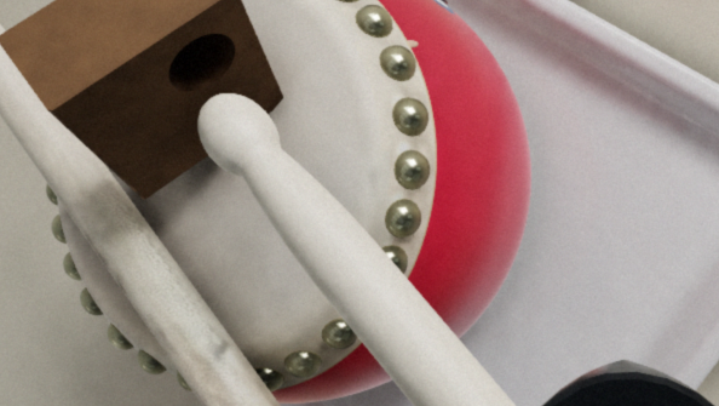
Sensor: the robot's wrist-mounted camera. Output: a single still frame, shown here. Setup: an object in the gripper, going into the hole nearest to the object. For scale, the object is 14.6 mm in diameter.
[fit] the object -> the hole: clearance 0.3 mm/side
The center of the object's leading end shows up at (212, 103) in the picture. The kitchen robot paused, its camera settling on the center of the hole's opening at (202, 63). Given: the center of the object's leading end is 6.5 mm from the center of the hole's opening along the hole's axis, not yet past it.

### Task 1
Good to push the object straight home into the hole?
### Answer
Not yet. Shift the object 0.36 cm right and 0.34 cm closer to the camera. Then guide it straight in.
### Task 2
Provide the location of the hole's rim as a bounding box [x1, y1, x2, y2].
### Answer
[169, 33, 235, 91]
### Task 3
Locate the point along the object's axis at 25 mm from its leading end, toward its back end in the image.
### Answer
(282, 188)
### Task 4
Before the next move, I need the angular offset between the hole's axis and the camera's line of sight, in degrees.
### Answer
55
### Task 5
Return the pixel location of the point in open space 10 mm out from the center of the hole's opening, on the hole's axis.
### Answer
(229, 96)
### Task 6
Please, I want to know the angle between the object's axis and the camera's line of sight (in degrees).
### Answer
57
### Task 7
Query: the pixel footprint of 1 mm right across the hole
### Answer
4.9
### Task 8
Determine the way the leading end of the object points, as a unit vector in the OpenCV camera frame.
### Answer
[-0.64, -0.73, 0.24]
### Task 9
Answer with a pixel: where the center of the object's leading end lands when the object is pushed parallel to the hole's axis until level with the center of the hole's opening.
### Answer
(195, 81)
